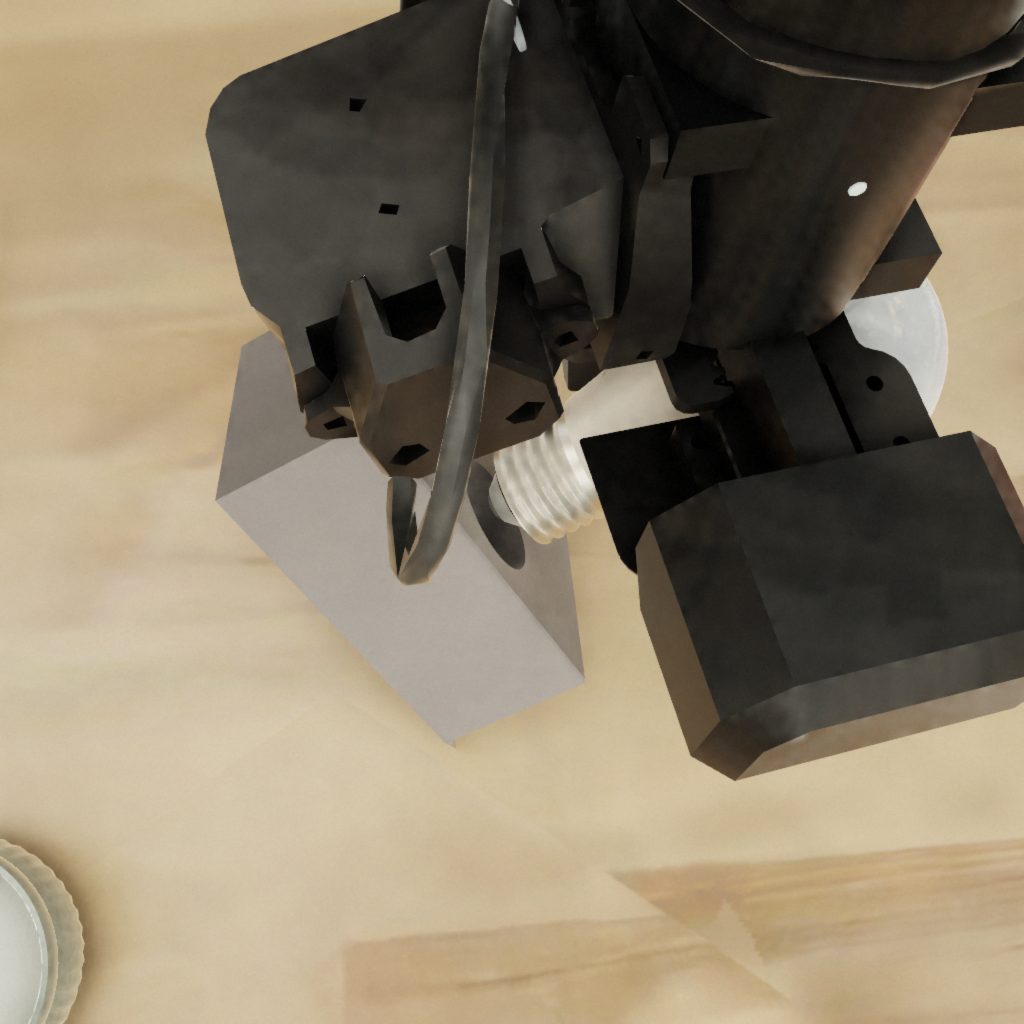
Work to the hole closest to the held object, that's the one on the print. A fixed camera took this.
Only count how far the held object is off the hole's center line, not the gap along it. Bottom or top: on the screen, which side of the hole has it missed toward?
top

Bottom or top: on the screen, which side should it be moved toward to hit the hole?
bottom
